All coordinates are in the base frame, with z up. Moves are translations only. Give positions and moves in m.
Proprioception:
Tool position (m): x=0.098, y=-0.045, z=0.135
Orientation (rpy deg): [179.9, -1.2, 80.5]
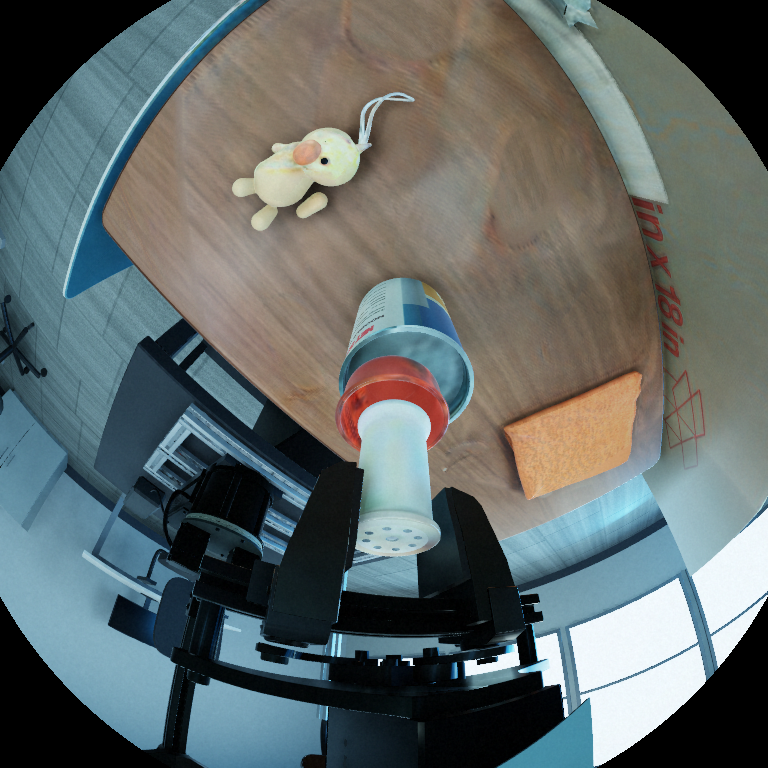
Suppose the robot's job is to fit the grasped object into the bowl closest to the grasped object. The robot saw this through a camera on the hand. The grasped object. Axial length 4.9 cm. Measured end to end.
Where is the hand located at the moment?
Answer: x=0.098, y=-0.045, z=0.135
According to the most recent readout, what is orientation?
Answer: [179.9, -1.2, 80.5]
